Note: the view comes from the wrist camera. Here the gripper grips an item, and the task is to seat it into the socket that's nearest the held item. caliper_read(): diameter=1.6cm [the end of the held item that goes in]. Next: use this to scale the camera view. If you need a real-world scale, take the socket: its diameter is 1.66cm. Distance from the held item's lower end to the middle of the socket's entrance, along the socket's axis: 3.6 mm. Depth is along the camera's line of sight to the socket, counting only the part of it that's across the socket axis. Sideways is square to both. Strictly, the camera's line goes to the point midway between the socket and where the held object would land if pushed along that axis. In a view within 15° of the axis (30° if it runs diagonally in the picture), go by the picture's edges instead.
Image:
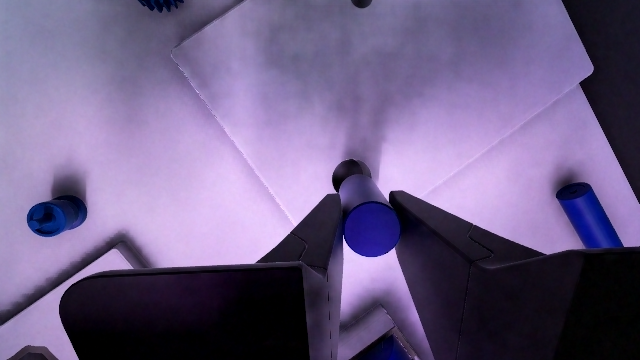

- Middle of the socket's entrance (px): [352, 179]
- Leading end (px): [358, 193]
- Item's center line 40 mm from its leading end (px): [368, 220]
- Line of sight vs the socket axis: 15°
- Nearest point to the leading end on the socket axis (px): [354, 180]
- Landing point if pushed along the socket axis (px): [356, 191]
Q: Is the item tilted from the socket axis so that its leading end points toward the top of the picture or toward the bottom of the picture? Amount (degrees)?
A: Up, 7°
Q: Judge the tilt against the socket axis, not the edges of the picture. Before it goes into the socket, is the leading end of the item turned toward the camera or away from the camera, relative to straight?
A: away
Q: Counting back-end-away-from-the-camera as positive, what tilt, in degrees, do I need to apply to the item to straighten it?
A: 7 degrees
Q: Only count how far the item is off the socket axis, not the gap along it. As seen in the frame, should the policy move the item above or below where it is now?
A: Above
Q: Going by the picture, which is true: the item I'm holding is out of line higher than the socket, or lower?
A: lower
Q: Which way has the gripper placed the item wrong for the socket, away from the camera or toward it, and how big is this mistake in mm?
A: Away from the camera, 4.3 mm.
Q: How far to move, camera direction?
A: 4.3 mm toward the camera.
